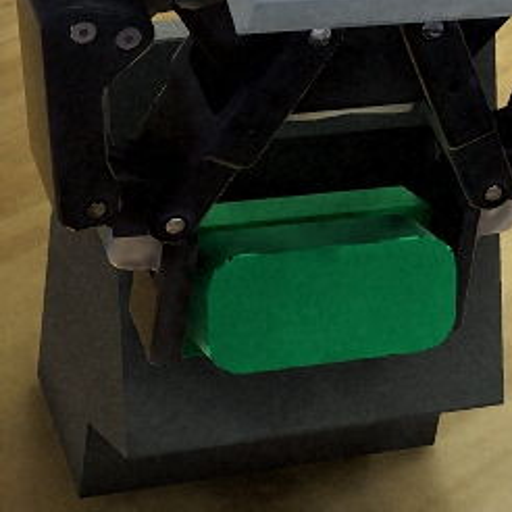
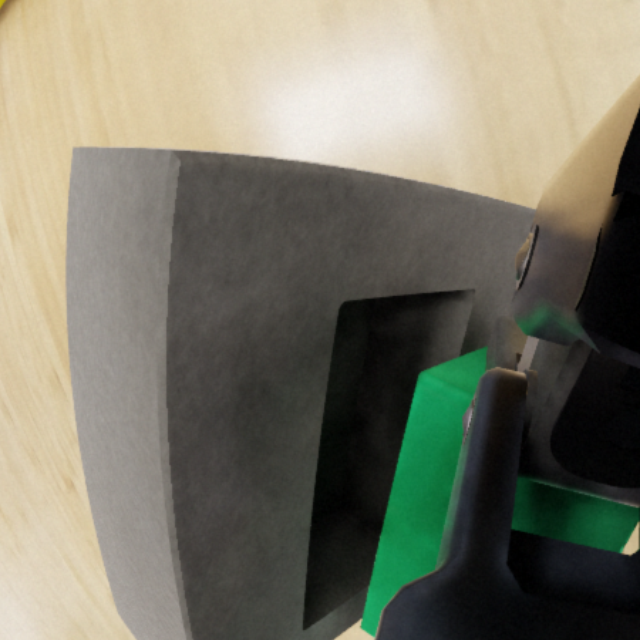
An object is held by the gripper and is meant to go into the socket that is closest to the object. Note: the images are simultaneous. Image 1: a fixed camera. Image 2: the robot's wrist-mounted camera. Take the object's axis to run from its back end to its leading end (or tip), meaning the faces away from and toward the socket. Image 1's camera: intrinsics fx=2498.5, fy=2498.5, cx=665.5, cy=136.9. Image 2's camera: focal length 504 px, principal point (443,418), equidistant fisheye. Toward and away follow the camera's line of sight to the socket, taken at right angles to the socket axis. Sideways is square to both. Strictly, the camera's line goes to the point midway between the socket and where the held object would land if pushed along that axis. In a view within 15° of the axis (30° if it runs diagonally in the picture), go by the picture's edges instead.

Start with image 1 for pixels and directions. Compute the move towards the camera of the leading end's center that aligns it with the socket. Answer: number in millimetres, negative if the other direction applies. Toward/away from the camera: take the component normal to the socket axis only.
-1
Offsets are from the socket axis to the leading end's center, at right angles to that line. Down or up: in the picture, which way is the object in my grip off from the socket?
down
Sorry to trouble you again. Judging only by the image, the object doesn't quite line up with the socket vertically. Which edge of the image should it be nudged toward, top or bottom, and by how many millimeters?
Top, 14 mm
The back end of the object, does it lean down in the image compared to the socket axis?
Yes
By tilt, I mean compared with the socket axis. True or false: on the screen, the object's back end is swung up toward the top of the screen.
False
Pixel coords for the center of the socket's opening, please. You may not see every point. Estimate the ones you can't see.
(306,208)
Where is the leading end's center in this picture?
(281,259)
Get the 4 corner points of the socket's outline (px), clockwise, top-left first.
(167,148), (433,124), (437,265), (174,296)
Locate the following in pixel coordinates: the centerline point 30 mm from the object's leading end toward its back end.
(321,293)
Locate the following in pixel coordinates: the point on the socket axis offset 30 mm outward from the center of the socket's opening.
(349,229)
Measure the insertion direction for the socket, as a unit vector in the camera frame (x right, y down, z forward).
[-0.46, -0.14, 0.88]
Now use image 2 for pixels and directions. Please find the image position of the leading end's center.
(425,493)
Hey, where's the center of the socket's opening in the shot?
(383,469)
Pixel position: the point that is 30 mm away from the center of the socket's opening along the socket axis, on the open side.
(520,552)
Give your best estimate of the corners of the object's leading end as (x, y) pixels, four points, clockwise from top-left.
(418,371), (498,341), (429,562), (359,629)
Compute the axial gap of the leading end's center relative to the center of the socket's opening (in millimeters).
4 mm
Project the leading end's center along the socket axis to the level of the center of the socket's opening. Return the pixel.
(410,484)
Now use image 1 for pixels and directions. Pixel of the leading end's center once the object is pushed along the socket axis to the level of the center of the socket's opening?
(276,256)
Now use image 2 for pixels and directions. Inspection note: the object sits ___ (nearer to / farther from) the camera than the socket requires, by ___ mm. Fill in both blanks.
Farther from, 14 mm
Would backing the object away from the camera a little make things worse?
Yes
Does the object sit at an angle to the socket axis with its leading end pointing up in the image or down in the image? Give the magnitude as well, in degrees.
Down, 2°
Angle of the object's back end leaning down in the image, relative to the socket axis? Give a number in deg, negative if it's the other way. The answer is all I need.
-2
